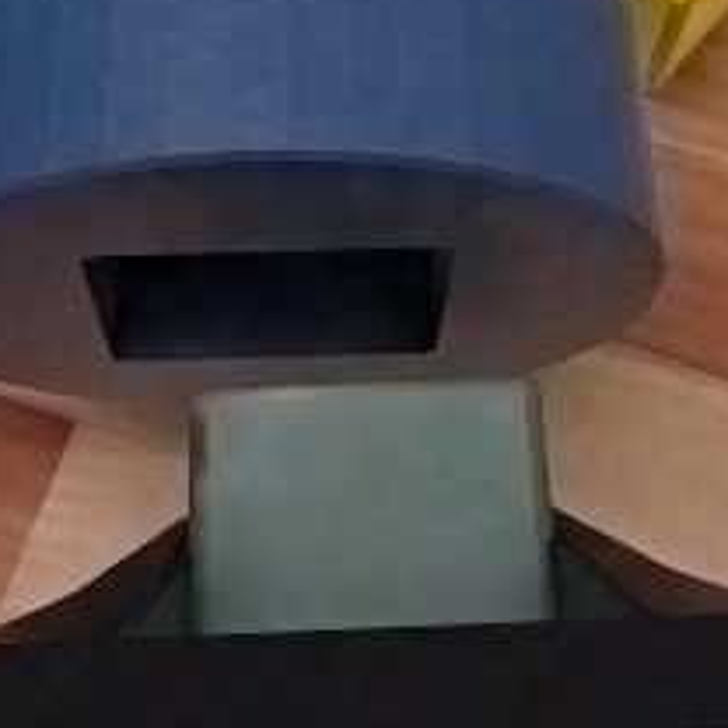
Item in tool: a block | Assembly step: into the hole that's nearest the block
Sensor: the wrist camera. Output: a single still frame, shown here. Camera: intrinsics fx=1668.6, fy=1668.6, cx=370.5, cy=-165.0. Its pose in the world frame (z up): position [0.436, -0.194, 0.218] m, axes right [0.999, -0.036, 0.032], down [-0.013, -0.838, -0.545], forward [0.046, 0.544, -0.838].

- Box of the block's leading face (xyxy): [185, 371, 542, 438]
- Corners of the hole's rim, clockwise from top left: (74,256), (457,246), (436,352), (114,362)
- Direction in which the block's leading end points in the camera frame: [-0.04, -0.88, 0.47]
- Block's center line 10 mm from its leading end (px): (364,524)
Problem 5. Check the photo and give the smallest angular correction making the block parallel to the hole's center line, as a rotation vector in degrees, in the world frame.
[-5, 0, -1]
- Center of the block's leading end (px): (360,407)
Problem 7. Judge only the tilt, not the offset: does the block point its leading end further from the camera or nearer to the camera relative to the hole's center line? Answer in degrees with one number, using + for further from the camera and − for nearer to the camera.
-5
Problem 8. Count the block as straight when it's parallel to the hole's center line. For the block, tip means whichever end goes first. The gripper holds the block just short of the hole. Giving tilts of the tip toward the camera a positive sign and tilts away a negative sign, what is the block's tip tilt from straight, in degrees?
+5°
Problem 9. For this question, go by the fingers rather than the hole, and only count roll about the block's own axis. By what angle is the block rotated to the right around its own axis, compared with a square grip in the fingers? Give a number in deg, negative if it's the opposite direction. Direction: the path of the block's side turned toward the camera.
+1
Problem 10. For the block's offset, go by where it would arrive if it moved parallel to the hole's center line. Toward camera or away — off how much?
2 mm toward the camera.
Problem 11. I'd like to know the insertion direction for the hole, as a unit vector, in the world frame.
[0.00, 1.00, 0.00]
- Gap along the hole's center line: 10 mm
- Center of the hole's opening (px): (271,309)
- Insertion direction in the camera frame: [-0.04, -0.84, 0.54]
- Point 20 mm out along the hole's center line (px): (272,531)
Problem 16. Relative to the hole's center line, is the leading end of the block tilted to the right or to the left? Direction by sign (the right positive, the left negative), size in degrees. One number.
0
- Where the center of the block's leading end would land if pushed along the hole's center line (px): (356,300)
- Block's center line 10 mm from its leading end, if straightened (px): (364,523)
